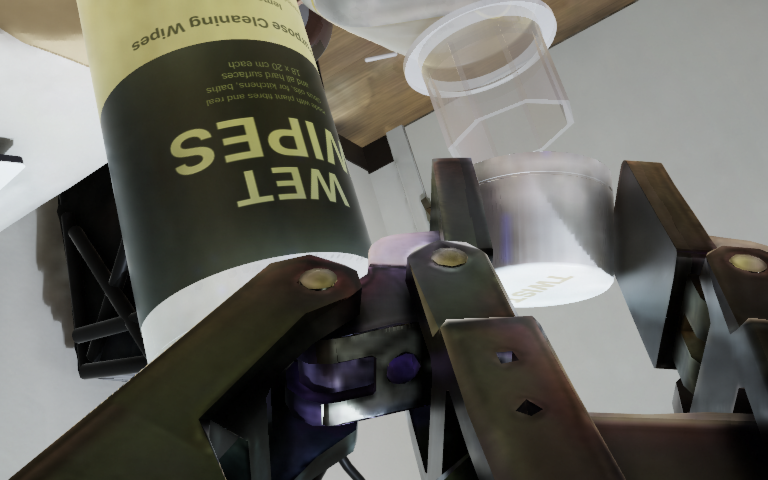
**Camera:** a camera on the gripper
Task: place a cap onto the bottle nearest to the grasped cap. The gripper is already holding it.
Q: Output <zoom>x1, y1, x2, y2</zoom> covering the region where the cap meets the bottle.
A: <zoom>410, 10, 750, 350</zoom>
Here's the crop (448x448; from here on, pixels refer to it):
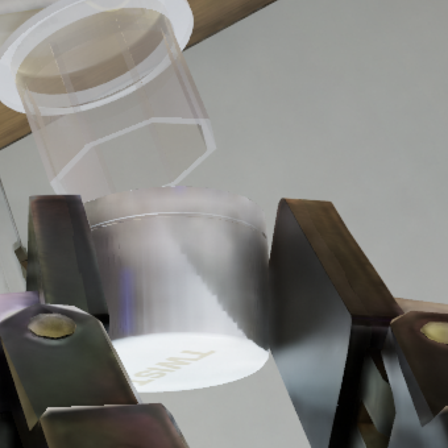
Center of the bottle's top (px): [135, 165]
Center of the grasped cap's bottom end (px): [157, 230]
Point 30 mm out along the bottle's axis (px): [203, 344]
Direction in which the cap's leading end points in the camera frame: [-0.01, -0.94, 0.33]
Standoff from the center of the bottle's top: 9.2 mm
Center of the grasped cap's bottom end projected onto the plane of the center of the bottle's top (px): [137, 178]
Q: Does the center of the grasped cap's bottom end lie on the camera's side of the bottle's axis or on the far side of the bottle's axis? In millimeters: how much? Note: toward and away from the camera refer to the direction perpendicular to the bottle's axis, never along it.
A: 4.8 mm to the far side
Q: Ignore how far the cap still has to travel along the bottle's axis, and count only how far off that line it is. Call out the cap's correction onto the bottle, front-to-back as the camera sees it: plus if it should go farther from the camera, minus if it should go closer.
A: -4.8 mm
